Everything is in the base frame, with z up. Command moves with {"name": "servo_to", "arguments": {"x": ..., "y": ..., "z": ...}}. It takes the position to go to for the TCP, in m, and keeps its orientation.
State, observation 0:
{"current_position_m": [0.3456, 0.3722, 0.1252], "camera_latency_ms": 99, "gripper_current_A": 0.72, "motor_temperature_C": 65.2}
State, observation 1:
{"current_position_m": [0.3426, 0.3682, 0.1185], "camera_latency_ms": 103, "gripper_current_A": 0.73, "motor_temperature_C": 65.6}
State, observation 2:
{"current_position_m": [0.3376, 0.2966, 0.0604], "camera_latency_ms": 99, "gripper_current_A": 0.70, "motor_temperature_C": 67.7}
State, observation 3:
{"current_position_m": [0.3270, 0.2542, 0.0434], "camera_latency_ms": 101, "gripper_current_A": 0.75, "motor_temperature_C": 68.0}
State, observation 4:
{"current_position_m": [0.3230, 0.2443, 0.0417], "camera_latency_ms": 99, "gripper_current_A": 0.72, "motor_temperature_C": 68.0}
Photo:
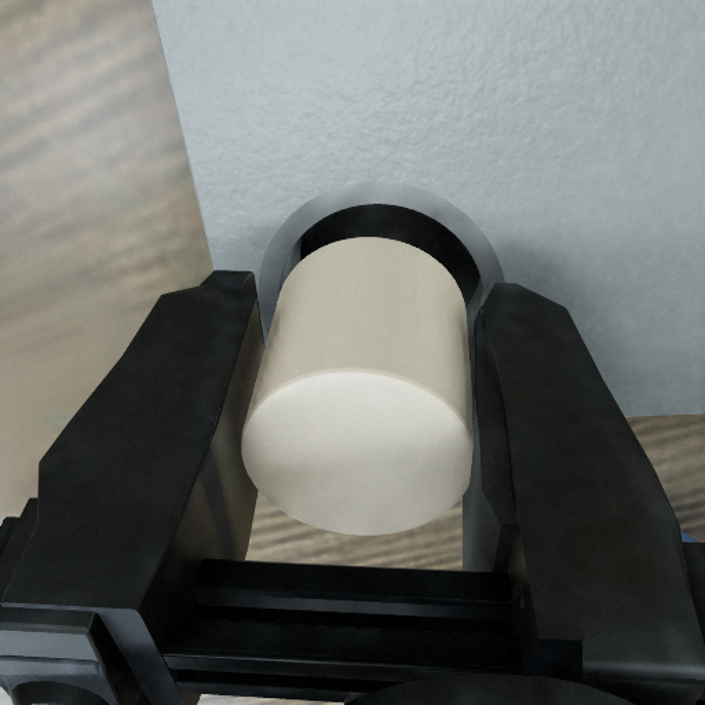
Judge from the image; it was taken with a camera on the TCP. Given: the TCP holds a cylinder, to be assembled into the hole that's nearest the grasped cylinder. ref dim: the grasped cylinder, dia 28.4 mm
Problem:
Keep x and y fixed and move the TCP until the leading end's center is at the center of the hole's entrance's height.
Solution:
{"name": "servo_to", "arguments": {"x": 0.3230, "y": 0.2443, "z": 0.0370}}
